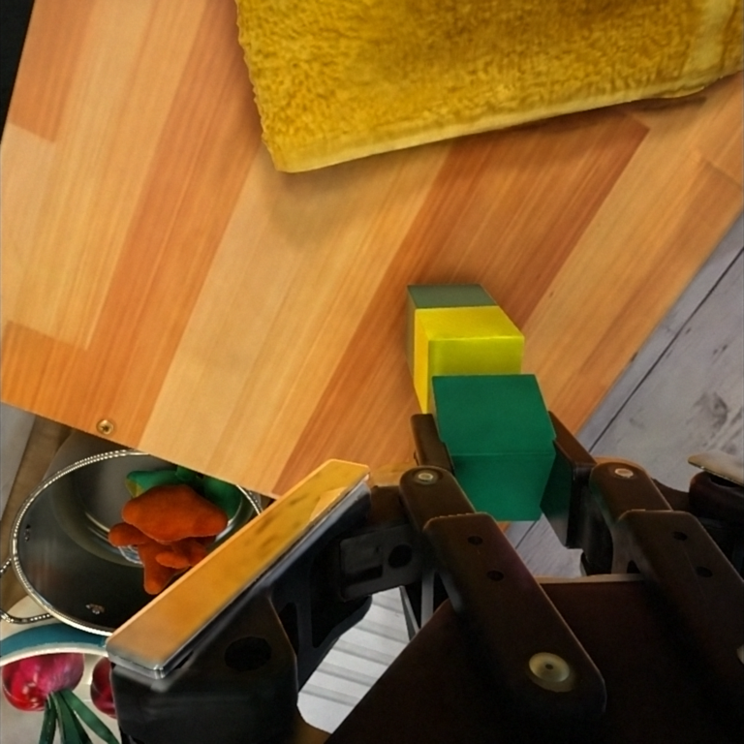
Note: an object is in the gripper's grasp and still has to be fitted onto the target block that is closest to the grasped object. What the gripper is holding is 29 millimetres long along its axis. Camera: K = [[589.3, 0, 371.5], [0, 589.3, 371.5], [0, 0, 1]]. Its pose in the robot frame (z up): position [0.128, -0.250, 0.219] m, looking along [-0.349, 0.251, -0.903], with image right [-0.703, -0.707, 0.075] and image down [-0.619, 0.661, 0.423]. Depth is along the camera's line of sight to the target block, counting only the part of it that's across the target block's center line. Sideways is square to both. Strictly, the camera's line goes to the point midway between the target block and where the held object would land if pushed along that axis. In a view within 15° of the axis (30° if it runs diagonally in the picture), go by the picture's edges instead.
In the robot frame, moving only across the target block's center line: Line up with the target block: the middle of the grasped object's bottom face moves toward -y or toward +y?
-y
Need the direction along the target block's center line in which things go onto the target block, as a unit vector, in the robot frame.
[0.00, 0.00, -1.00]
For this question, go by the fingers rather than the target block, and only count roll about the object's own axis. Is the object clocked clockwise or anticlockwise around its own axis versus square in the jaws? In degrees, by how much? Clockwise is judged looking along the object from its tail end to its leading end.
0°
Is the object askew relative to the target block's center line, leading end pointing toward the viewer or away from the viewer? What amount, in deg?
14° toward
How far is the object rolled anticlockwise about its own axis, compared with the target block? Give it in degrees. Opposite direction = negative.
0
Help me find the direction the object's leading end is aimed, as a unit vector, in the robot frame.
[0.17, -0.24, -0.95]
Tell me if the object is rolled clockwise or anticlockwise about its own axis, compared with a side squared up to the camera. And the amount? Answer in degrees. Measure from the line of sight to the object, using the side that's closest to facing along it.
15° clockwise
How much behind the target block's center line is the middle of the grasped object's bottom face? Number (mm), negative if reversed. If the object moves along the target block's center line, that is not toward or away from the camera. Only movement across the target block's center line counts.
3
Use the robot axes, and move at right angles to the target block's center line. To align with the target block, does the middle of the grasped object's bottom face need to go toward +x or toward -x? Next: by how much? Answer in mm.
2 mm +x
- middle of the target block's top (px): [474, 382]
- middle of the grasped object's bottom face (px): [477, 410]
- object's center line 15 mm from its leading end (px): [485, 449]
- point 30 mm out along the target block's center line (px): [500, 432]
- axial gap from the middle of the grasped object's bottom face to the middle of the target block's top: 10 mm
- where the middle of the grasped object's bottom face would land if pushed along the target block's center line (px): [469, 394]
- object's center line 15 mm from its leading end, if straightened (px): [490, 436]
